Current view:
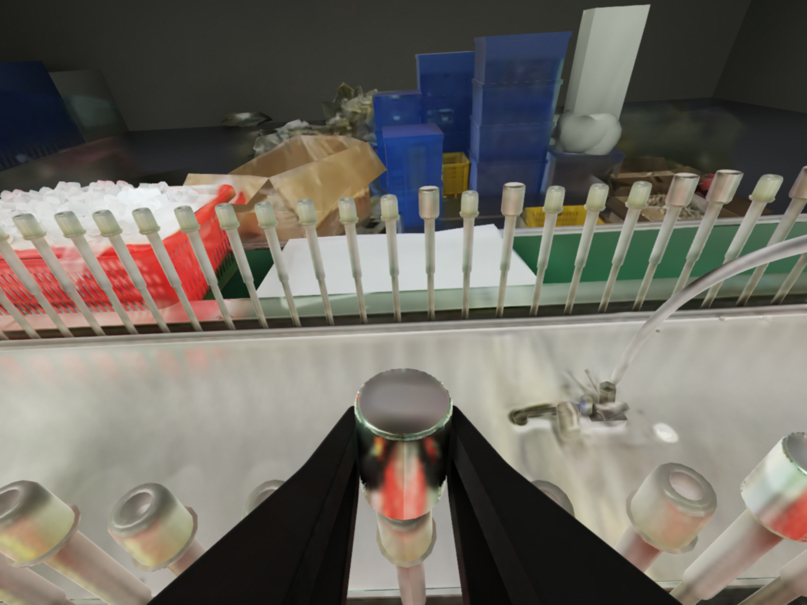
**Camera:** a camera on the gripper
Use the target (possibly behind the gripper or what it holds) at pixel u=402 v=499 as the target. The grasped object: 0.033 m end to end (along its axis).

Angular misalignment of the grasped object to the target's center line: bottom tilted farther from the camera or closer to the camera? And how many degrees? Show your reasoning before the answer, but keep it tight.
If it were straight, the grasped object would be seen about 28° from end-on
It's seen about 35° from end-on
Its top leans 35 - 28 = 7° farther from the camera, so its bottom points closer to the camera
Answer: Closer, 7°
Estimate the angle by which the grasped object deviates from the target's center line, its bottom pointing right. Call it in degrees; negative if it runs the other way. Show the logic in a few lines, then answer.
Bottom at (402, 476)
30 mm back along its center line: (403, 403)
If it were straight, that would be at (396, 415)
The difference has a component of 7.9 px right
At about 3.89 px/mm, that's 7.9 / 3.89 = 2.0 mm
Its top leans asin(2.0 / 30) = 4° that way, so its bottom points left
Answer: -4
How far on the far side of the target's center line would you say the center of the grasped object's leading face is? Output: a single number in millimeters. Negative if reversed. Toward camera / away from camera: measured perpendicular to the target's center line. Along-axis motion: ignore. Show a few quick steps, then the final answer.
Bottom at (402, 476), target at (402, 499)
Gap along the axis ≈ 27.4 mm
Pushed straight on, it lands at (406, 517)
Its miss has a component of 17.7 px closer to the camera
Scale that way ≈ 2.98 px/mm
Offset = 17.7 / 2.98 = 5.9 mm
Answer: -5.9
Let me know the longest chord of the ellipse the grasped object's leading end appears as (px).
85 px
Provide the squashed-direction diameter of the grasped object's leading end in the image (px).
78 px
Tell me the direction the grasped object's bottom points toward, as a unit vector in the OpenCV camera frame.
[-0.01, 0.88, 0.48]
